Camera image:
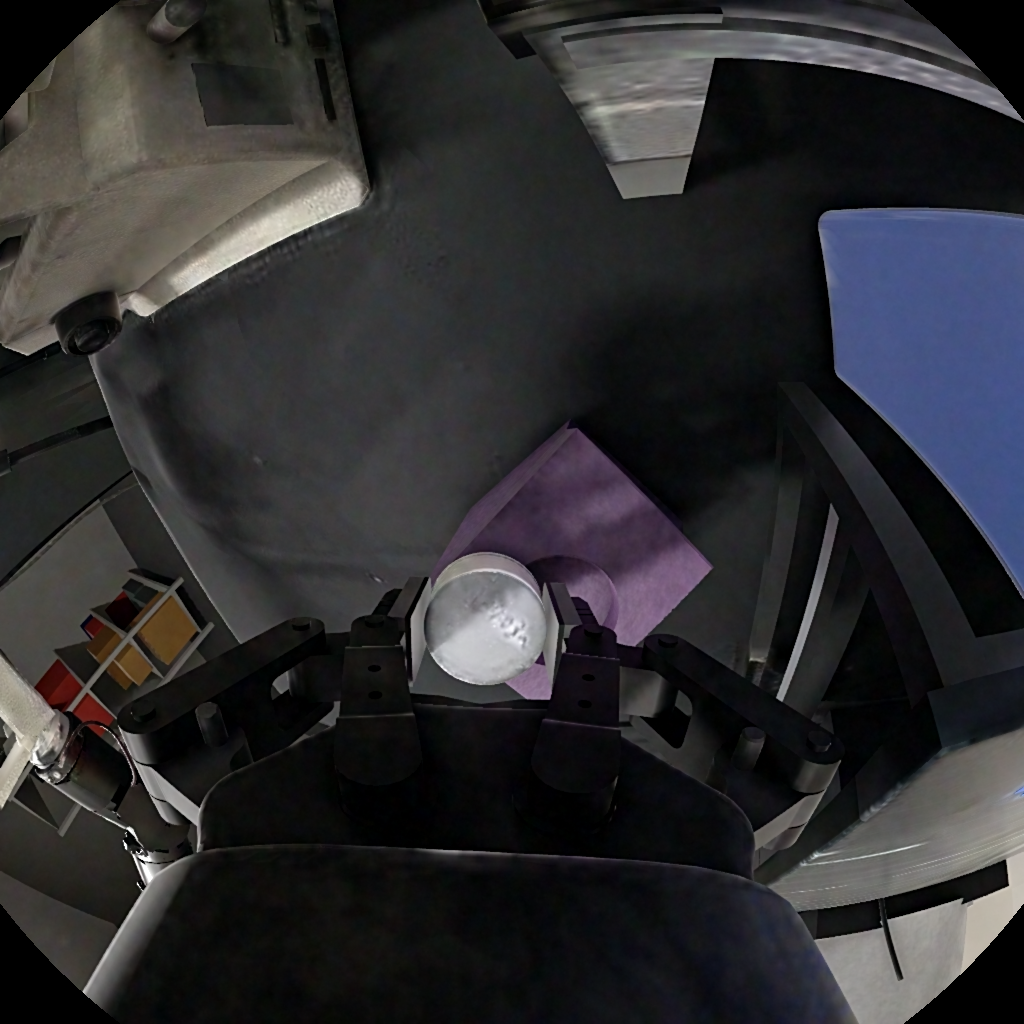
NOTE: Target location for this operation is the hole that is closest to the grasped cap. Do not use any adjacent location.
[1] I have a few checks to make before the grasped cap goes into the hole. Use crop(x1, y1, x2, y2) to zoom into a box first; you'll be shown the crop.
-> crop(310, 350, 740, 780)
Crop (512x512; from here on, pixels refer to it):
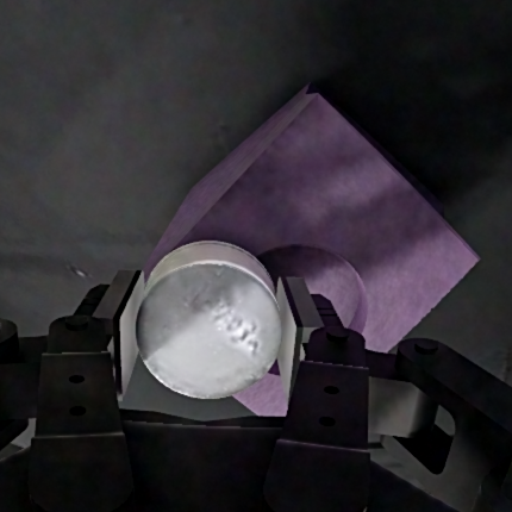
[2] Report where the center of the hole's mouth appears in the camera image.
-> [296, 313]
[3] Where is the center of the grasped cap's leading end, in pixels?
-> [209, 306]
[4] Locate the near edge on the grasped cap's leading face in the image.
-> [206, 240]
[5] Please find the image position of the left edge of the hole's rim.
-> [223, 316]
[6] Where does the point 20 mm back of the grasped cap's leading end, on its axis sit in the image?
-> [209, 330]
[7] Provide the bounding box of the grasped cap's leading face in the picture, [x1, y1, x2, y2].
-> [142, 240, 276, 367]
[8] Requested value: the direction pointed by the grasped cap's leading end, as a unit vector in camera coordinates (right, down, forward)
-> [-0.05, -0.11, 0.99]
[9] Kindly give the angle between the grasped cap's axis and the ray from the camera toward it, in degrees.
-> 19°
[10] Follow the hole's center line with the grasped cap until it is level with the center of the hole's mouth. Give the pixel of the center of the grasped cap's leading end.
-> [210, 302]
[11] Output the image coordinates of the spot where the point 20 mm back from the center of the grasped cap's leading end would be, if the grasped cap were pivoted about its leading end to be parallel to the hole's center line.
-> [204, 334]
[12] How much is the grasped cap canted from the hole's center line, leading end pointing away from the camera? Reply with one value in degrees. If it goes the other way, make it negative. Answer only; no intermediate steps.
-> 3
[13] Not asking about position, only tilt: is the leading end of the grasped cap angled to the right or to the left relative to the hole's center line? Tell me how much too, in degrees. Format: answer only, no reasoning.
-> Left, 4°
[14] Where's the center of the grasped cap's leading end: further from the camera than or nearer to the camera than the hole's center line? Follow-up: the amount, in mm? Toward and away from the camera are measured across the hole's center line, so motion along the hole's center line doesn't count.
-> Nearer, 4.9 mm
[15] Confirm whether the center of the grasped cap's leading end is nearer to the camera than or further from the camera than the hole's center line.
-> Nearer
